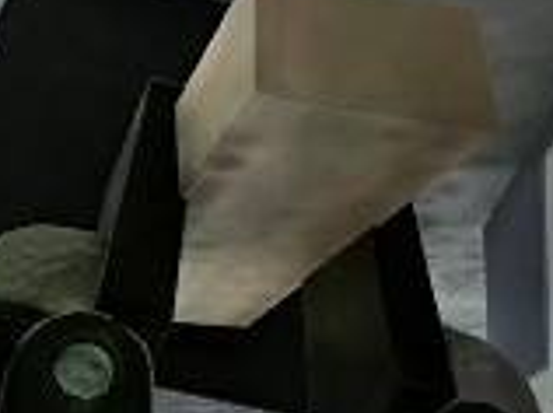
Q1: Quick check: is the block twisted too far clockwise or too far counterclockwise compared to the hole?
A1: counterclockwise

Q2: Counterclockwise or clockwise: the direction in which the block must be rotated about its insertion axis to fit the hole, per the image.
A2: clockwise

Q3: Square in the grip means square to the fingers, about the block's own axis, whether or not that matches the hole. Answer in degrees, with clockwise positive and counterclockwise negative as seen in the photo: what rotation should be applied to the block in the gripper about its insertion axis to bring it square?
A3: +8°

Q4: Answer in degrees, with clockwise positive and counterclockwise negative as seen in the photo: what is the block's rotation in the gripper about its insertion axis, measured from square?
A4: -8°
